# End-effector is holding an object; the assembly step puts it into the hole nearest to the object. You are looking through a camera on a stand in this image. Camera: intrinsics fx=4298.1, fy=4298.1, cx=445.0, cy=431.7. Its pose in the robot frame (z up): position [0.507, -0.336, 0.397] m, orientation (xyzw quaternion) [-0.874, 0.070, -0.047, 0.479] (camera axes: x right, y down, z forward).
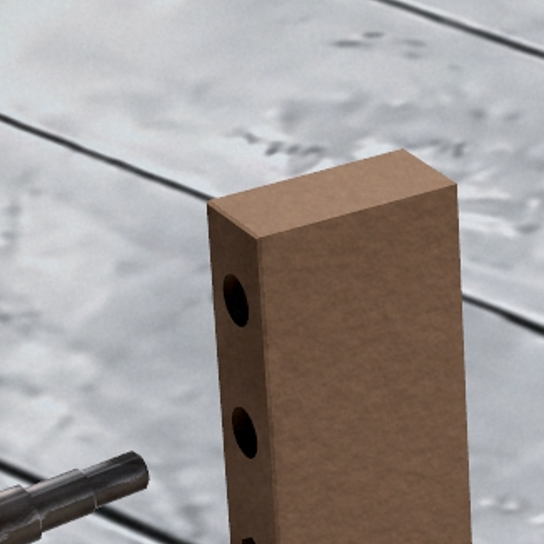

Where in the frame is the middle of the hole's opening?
[244, 432]
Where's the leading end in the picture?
[142, 468]
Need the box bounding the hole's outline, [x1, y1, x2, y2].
[231, 406, 257, 458]
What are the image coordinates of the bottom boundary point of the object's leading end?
[149, 487]
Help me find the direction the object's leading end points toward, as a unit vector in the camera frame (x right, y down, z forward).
[0.87, -0.34, 0.37]
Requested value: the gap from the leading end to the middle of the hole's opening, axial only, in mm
14 mm
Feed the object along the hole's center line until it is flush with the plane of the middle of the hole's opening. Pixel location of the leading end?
[233, 441]
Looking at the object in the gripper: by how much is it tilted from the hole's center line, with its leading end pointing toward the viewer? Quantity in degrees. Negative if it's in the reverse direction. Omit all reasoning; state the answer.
4
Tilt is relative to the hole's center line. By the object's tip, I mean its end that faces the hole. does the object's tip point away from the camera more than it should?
no
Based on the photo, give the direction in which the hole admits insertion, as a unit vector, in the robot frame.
[0.94, 0.35, 0.00]
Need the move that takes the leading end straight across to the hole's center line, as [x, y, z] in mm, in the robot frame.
[1.2, -3.2, 3.4]
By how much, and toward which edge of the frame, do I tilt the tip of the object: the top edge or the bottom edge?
5° toward the bottom edge
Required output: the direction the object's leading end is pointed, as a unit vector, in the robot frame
[0.93, 0.34, 0.10]
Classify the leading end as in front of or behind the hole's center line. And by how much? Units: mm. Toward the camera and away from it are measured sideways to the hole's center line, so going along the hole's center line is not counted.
behind, 5 mm
